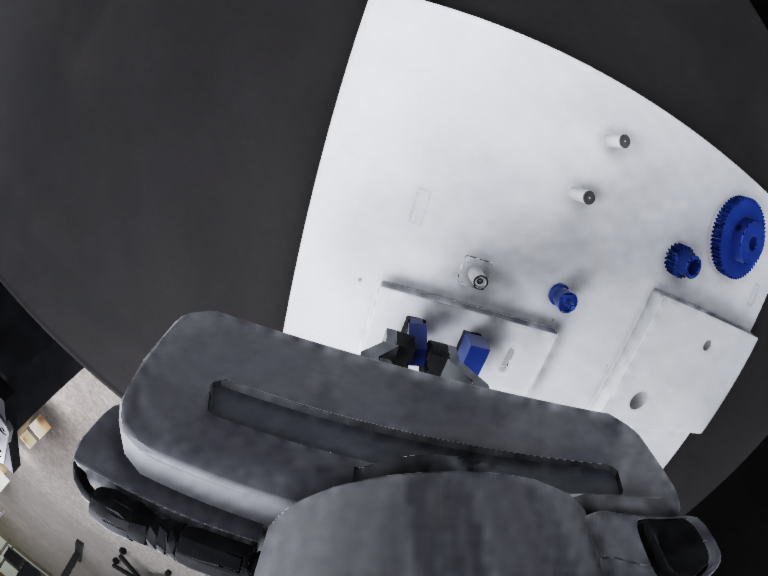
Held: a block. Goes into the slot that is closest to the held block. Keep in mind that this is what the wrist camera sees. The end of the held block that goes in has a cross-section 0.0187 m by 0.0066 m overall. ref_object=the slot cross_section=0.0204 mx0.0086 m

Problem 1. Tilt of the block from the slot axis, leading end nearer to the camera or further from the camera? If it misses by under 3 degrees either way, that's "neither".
neither
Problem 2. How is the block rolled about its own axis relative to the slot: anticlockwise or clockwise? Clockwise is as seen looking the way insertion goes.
Anticlockwise
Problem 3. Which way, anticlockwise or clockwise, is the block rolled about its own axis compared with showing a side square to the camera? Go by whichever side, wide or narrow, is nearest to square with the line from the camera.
Clockwise
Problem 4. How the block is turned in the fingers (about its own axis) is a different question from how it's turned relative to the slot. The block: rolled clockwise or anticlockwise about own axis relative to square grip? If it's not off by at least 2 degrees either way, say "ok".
Anticlockwise
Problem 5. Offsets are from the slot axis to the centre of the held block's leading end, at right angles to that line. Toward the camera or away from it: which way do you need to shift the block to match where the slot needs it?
Away
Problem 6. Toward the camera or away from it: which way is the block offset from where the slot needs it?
Toward
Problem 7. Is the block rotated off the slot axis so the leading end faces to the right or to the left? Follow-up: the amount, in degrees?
1 degree right
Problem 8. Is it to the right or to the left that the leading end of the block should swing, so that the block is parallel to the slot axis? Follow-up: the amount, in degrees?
1 degree left
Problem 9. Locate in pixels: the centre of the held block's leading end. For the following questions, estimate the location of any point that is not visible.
(414, 333)
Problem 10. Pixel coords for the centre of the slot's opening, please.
(410, 335)
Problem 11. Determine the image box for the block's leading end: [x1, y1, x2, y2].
[407, 317, 422, 347]
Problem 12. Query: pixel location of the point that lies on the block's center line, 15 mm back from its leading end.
(415, 345)
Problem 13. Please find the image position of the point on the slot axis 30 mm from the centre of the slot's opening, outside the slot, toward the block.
(413, 362)
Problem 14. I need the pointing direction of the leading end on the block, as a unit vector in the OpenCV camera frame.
[0.03, -0.35, 0.94]
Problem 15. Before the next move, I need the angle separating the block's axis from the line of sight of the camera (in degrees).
27
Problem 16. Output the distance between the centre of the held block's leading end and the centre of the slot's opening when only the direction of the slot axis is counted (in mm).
6.7
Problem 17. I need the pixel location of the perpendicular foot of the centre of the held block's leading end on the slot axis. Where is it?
(411, 340)
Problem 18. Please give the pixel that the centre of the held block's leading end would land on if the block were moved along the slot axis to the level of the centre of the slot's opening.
(414, 327)
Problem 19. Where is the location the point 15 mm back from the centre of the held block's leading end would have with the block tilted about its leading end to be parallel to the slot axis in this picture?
(416, 346)
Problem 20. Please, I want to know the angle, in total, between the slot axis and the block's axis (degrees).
1
